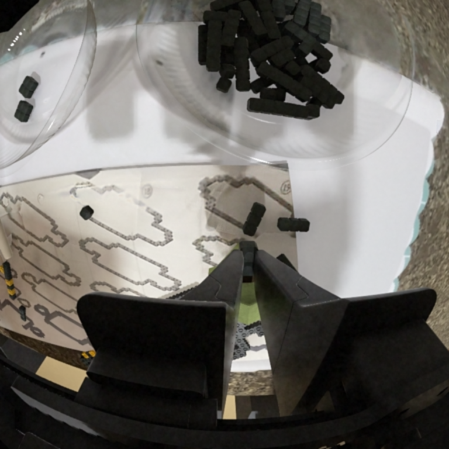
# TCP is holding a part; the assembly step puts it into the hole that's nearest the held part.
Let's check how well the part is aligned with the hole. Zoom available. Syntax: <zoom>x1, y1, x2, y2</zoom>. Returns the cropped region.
<zoom>190, 220, 290, 320</zoom>
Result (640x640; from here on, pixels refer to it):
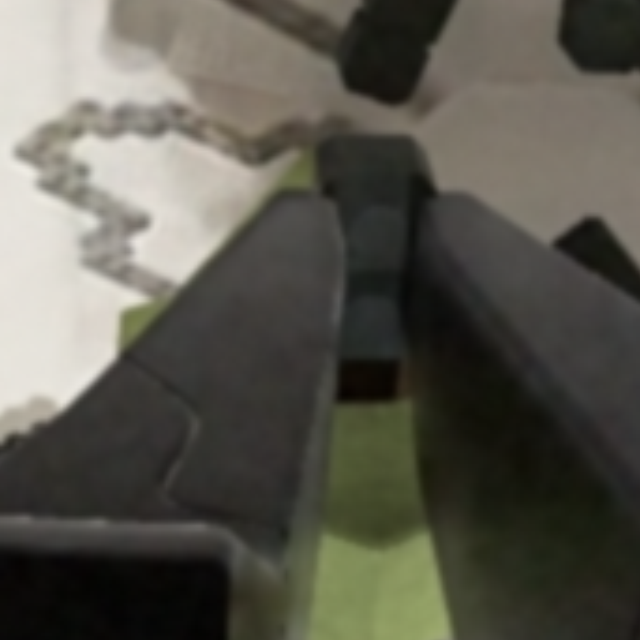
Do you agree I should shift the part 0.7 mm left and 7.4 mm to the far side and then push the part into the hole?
No. Tilt the part's tail end 2° to the far side, pivoting on its leading end. Then make that move, and slide it straight in.
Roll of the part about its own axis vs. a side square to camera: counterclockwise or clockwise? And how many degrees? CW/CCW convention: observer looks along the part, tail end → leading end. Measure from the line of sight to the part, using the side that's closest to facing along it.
8° counterclockwise
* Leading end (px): (362, 338)
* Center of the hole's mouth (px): (351, 373)
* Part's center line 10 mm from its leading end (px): (371, 225)
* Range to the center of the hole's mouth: 12.4 cm
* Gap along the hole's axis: 8.0 mm
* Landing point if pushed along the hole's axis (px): (357, 423)
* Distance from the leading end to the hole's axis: 7.4 mm
